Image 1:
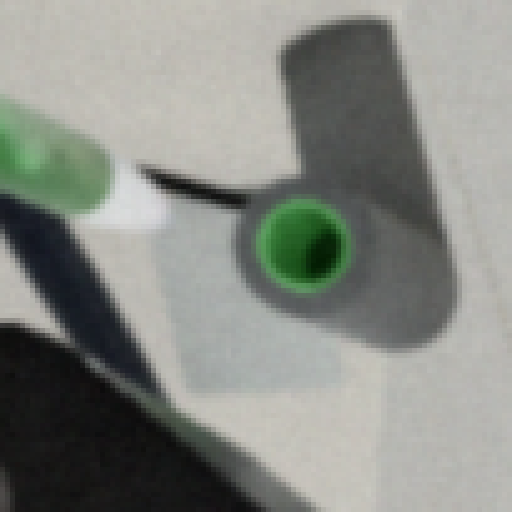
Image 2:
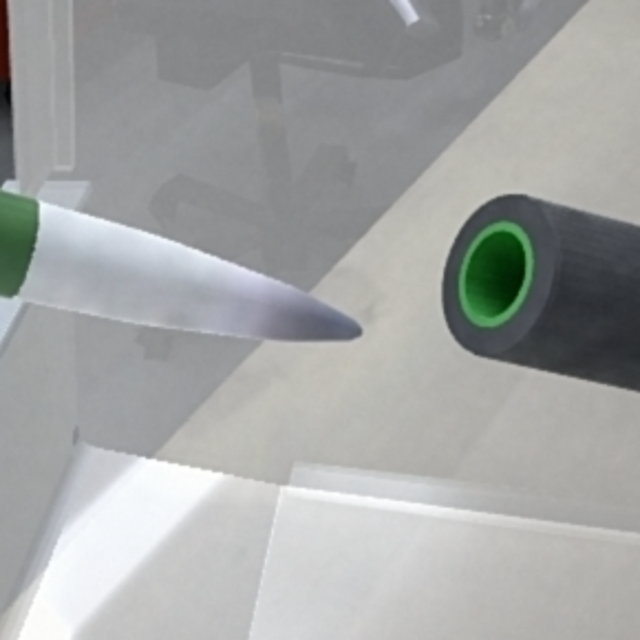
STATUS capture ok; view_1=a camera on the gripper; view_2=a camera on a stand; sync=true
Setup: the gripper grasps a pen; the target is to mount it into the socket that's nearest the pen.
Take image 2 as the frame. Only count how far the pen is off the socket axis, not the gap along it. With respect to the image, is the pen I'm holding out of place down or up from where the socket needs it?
down

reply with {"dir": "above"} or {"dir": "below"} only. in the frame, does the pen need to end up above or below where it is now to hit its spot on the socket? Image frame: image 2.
{"dir": "above"}

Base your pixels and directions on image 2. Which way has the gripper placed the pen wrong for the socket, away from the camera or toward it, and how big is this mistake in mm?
Toward the camera, 6.3 mm.

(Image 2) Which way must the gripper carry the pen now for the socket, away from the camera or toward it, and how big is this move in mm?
Away from the camera, 6.3 mm.
